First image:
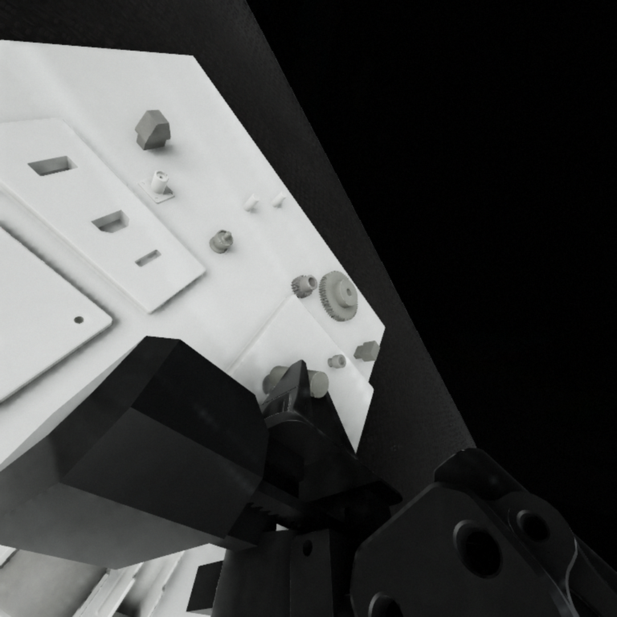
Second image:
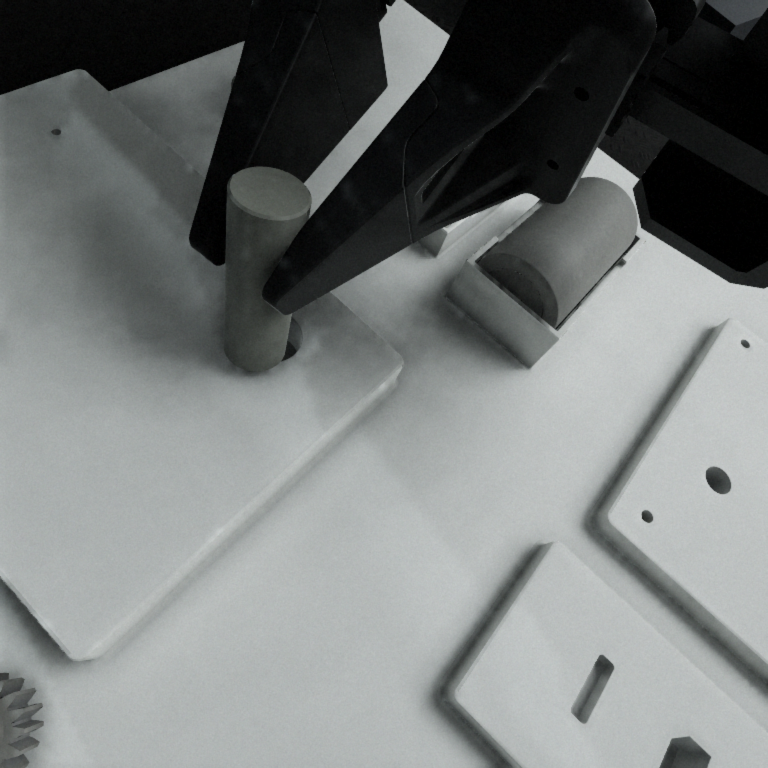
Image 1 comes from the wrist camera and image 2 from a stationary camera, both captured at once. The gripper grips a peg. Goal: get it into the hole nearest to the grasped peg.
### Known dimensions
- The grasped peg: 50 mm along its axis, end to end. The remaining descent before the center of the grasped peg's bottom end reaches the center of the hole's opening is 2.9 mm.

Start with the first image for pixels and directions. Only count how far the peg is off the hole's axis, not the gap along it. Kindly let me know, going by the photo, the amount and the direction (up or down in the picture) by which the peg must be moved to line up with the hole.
Down, 6.5 mm
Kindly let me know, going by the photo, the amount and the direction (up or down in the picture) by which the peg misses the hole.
Up, 6.5 mm
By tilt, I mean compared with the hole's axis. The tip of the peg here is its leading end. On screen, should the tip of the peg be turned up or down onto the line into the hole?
down
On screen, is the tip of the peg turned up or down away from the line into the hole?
up
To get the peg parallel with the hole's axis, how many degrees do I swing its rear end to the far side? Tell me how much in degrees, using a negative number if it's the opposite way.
2
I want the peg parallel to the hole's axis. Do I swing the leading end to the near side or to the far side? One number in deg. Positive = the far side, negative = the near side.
-2
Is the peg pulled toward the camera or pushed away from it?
pushed
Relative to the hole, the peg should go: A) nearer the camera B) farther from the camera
A
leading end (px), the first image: (277, 376)
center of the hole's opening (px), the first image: (271, 384)
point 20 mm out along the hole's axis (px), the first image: (287, 384)
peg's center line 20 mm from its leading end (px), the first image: (292, 379)
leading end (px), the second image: (254, 348)
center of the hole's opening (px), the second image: (271, 335)
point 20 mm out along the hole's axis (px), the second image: (274, 293)
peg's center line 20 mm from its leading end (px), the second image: (260, 296)
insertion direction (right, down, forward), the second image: [-0.22, 0.44, 0.87]
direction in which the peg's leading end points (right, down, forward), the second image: [-0.26, 0.56, 0.79]
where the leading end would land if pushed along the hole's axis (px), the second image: (254, 353)
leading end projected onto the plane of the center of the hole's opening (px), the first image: (275, 376)
